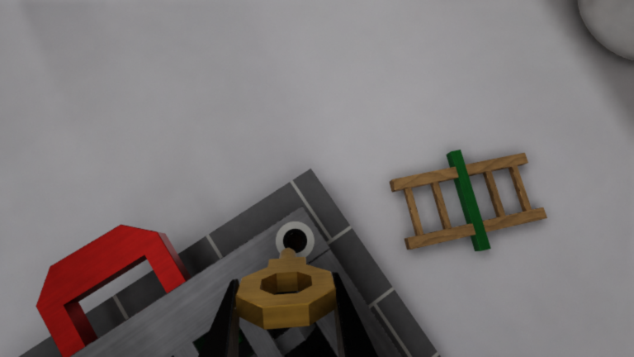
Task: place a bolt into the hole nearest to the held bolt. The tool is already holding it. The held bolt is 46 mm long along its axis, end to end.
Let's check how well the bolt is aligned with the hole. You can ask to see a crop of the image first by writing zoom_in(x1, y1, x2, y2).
zoom_in(240, 200, 340, 300)
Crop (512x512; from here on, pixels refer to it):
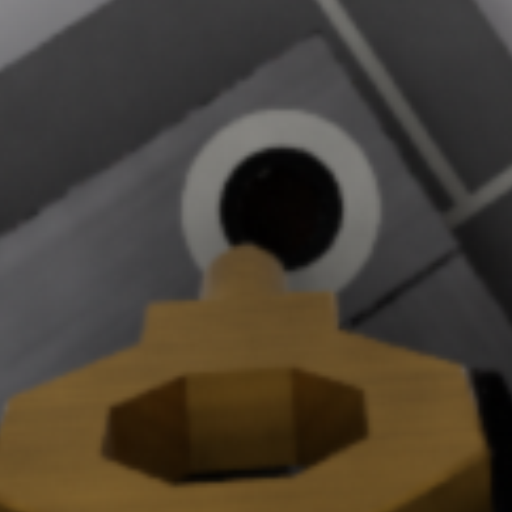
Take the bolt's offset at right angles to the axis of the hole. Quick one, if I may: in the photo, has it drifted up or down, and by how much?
Down, 4.5 mm
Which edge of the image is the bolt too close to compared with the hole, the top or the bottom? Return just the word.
bottom
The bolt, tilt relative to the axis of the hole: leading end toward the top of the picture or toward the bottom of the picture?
up
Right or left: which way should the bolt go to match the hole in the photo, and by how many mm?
Right, 2.7 mm
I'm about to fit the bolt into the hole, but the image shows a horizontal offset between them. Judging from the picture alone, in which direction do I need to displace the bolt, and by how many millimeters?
Right, 2.7 mm.
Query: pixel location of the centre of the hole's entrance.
(281, 209)
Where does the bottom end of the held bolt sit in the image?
(245, 268)
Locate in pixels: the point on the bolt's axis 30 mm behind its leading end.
(240, 454)
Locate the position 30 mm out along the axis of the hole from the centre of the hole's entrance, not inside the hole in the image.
(294, 185)
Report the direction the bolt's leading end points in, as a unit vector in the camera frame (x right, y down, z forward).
[-0.07, -0.14, 0.99]
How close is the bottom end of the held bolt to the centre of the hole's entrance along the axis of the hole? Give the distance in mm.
Can't tell exactly from nearly end-on: about 4 to 19 mm. A side view would settle it.
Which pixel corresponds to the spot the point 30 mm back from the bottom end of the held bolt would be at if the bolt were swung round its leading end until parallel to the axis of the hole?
(249, 259)
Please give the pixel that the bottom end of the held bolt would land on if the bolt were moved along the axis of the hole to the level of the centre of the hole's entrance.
(245, 270)
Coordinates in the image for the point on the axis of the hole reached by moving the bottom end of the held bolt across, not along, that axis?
(284, 203)
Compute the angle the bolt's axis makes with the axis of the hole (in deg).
21°
